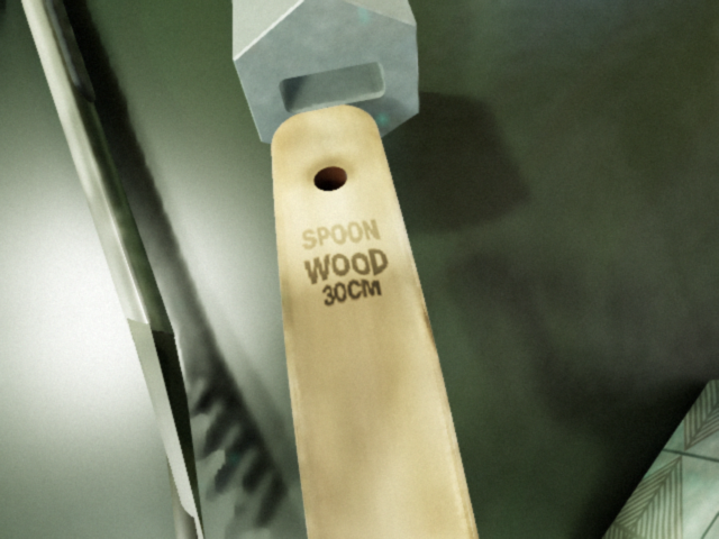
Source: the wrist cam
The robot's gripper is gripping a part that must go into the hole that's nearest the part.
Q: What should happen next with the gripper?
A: Shift the part 3.6 mm right and 2.0 mm farther from the camera. Then slide it straight in.
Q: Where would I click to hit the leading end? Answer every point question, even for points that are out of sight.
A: (321, 119)
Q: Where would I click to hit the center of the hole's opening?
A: (333, 88)
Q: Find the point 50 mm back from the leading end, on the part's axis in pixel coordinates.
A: (356, 322)
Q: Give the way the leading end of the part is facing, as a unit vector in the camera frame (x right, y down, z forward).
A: [-0.15, -0.79, 0.59]
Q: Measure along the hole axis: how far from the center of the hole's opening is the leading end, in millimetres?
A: 12.7 mm
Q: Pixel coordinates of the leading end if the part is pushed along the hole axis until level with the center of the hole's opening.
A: (316, 83)
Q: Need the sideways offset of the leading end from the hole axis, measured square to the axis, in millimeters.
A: 4.1 mm
